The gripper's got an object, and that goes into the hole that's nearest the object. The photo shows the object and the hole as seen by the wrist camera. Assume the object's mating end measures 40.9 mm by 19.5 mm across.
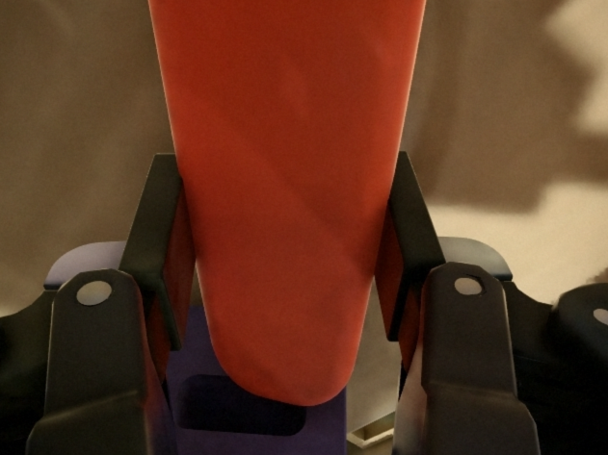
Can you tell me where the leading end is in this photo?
(286, 381)

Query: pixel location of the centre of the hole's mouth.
(241, 403)

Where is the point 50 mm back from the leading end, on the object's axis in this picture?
(287, 254)

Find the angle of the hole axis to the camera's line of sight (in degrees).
34°

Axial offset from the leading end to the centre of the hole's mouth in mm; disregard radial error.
11.6 mm

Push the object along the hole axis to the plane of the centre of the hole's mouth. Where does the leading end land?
(286, 402)

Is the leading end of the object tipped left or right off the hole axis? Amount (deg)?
0°

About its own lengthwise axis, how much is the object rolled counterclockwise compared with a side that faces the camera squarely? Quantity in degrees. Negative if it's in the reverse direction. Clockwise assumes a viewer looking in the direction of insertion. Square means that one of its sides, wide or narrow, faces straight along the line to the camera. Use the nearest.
-16

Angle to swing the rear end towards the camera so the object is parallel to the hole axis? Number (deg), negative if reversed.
0

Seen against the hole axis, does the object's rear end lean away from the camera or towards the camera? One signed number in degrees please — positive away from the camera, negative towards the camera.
0

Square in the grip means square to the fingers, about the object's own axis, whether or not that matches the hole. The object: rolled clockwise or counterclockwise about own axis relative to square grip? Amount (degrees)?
clockwise, 17°

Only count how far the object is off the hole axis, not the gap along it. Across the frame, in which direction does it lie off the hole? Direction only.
right

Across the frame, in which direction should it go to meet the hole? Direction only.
left

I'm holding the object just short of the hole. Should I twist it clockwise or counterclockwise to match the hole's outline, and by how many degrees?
Counterclockwise, 11 degrees.

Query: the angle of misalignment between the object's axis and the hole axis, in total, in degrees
0°
